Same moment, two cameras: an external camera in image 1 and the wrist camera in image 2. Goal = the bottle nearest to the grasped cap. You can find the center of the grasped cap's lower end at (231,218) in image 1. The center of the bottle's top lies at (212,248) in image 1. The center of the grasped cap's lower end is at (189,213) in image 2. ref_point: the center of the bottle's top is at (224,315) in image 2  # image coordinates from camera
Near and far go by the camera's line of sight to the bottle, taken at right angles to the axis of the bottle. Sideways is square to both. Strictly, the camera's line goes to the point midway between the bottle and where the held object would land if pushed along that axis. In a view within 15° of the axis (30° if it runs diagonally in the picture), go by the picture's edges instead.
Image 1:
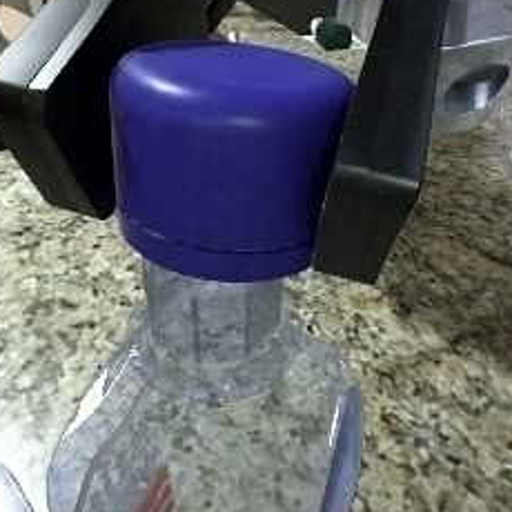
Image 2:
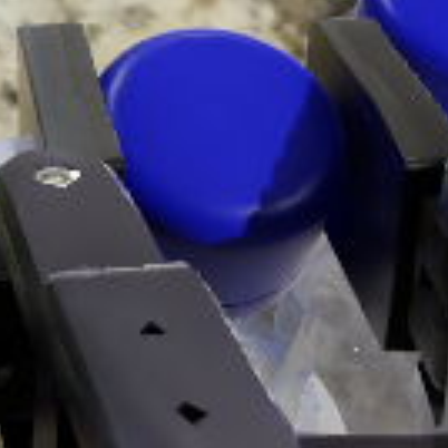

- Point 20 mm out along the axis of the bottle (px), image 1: (207,135)
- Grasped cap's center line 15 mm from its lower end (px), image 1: (239,110)
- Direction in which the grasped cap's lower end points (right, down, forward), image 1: [-0.13, 0.84, 0.53]
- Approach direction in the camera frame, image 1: [-0.07, 0.78, 0.62]
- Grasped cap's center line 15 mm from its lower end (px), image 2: (210,145)
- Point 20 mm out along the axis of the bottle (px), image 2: (260,217)
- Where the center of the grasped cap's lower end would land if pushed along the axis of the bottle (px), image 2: (172,269)
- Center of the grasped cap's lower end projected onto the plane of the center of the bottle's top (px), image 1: (231,281)

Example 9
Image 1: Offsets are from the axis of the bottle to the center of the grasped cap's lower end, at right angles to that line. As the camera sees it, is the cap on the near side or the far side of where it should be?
the near side

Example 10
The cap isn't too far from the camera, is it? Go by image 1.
No, it isn't.

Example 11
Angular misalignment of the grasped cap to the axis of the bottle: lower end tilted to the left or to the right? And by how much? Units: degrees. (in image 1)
Left, 4.3°

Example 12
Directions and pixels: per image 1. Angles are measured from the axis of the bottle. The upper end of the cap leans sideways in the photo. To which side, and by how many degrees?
Right, 4.3°

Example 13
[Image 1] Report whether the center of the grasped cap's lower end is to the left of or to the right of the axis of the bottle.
Right

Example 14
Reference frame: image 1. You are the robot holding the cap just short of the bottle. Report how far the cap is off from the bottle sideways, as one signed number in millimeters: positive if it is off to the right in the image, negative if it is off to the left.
+3 mm

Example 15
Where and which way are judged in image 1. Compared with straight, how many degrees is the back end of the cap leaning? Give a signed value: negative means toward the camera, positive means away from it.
+5.4°

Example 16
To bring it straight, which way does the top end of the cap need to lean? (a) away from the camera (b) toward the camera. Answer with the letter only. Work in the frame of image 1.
b

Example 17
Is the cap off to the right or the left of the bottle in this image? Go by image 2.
The left
